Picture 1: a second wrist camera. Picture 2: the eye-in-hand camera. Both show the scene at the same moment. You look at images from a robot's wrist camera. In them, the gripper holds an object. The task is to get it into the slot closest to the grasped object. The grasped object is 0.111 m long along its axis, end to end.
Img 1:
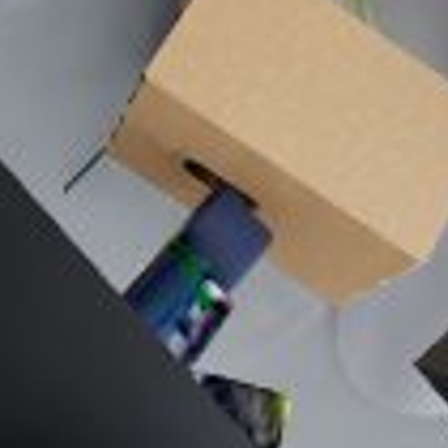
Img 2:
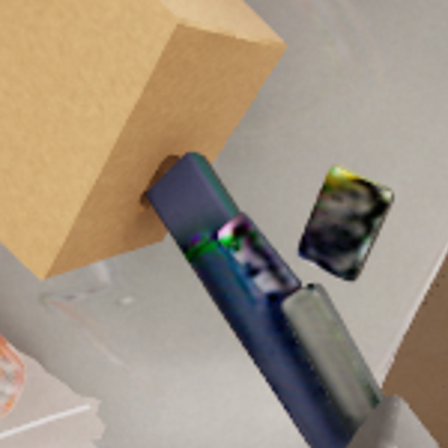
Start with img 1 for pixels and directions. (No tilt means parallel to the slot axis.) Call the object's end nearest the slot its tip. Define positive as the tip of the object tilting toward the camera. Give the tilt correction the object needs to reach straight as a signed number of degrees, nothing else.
10

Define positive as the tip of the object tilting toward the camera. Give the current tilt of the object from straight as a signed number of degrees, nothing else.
-10

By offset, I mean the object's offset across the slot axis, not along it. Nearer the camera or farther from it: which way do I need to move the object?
Farther from it.

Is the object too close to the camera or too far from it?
Too close

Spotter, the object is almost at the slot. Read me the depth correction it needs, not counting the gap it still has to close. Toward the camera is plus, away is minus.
-2.0 mm

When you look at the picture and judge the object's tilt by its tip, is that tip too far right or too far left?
The tip is too far right.

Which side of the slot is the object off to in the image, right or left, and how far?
Right, 6.1 mm

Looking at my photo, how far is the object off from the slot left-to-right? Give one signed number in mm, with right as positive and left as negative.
+6.1 mm
